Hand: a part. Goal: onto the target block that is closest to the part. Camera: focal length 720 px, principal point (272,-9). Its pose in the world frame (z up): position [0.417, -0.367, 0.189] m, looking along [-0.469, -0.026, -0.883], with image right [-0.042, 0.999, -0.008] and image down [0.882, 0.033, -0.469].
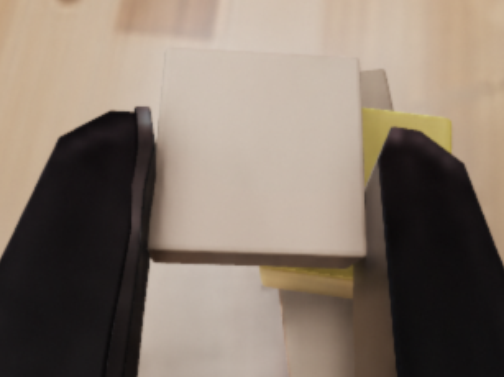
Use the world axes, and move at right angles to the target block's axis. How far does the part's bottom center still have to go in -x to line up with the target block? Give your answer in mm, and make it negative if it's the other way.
-2

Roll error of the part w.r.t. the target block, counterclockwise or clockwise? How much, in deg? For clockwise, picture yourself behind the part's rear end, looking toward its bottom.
Counterclockwise, 6°

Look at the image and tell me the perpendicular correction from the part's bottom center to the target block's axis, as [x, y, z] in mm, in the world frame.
[1.9, 16.9, 0.0]

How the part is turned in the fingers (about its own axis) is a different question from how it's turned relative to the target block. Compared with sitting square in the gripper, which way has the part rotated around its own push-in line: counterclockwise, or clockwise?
It has rotated counterclockwise, by 2 degrees.

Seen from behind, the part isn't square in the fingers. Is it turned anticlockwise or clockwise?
anticlockwise

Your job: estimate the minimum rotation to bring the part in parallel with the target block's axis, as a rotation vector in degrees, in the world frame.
[6, 0, 0]

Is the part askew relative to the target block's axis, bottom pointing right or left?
Left

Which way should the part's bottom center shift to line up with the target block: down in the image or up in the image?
Down

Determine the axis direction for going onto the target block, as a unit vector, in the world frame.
[0.00, 0.00, -1.00]

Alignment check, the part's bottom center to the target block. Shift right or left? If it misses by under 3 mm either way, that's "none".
Right

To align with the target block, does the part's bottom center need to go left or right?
Right

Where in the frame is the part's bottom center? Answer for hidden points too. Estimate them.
(253,169)

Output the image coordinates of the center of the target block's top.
(359,187)

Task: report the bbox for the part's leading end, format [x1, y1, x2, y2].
[151, 78, 348, 269]

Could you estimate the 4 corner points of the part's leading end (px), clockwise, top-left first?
(167,78), (343,87), (348,269), (151,263)

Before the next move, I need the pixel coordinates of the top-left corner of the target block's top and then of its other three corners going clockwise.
(278,94), (454,115), (451,294), (255,267)

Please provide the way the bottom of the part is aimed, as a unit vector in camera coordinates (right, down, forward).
[-0.10, 0.46, 0.88]

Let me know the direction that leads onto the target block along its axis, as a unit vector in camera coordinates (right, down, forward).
[0.01, 0.47, 0.88]

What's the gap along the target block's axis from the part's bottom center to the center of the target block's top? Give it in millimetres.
Hard to tell from nearly end-on: roughly 0 to 6 mm. A look from the side would settle it.

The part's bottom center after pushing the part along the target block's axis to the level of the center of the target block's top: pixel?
(254,171)

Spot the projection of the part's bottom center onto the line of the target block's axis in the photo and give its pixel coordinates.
(360,185)
